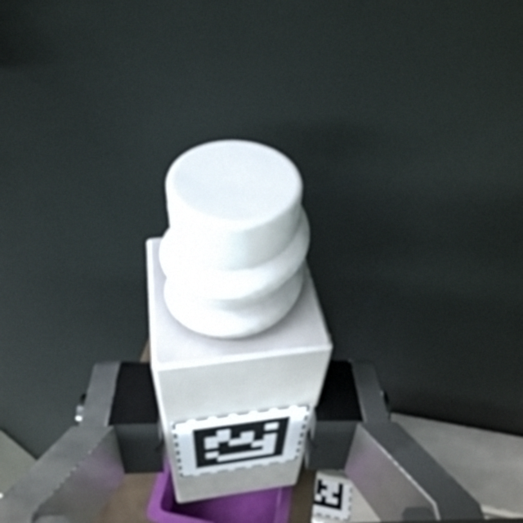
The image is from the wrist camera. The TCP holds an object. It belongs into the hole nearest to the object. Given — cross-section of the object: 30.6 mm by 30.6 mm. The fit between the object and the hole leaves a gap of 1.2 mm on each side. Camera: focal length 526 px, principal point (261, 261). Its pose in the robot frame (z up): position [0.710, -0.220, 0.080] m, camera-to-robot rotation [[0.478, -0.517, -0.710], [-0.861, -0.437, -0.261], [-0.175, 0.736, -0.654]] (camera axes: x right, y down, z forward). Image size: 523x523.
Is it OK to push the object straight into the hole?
No. Twist the object 20° clockwise, as seen from its rear end. Then push it straight in.

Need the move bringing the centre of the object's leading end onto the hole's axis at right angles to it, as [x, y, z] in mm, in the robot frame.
[0.0, 0.1, 0.2]

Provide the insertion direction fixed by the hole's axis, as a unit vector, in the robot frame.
[-0.90, -0.43, 0.00]

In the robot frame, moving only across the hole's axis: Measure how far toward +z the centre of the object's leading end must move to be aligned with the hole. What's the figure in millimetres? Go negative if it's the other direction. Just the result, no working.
0.2

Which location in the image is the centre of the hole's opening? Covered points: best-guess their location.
(228, 463)

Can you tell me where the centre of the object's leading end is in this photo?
(230, 437)

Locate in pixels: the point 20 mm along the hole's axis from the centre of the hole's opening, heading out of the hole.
(229, 436)

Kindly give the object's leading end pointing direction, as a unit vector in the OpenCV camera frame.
[-0.05, 0.68, 0.73]

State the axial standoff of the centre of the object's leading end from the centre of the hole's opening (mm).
19.2 mm

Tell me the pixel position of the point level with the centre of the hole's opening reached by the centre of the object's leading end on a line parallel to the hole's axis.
(229, 463)

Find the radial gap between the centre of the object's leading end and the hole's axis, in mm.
0.3 mm
